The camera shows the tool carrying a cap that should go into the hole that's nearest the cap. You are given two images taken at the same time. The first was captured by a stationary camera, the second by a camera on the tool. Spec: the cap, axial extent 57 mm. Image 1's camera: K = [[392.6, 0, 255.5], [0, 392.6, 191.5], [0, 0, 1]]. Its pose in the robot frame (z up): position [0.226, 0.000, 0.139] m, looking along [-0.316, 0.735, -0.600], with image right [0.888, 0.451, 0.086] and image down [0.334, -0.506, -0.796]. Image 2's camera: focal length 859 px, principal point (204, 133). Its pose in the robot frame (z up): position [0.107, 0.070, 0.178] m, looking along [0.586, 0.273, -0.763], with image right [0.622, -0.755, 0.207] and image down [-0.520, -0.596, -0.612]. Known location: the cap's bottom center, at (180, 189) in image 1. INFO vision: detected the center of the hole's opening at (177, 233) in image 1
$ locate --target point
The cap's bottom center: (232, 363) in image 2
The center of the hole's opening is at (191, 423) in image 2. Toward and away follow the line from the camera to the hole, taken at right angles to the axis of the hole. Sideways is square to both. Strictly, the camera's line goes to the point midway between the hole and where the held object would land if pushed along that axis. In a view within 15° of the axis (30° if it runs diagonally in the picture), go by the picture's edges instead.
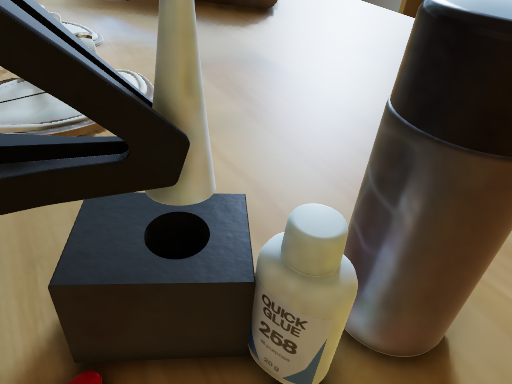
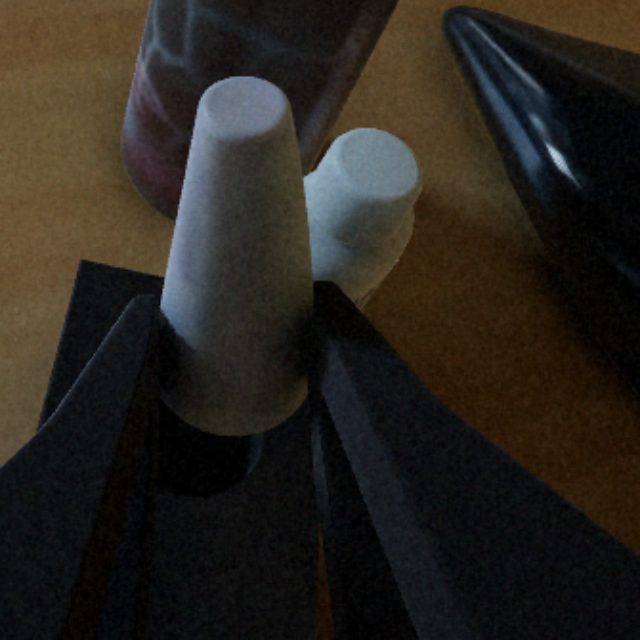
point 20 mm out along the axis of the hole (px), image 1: (175, 188)
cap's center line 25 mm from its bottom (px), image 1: (179, 111)
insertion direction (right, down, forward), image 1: [-0.09, 0.80, 0.60]
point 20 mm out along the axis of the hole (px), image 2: (218, 374)
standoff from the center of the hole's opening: 21 mm
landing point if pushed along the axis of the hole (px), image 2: (203, 415)
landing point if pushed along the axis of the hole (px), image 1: (182, 237)
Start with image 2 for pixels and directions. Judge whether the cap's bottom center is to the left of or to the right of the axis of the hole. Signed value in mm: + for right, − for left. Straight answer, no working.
1
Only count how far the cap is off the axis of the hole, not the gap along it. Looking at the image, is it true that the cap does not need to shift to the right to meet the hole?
Yes
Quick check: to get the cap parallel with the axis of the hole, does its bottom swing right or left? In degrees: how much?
left, 11 degrees
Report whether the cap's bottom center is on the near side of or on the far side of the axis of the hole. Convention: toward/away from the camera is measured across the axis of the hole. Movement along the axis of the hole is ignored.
far side
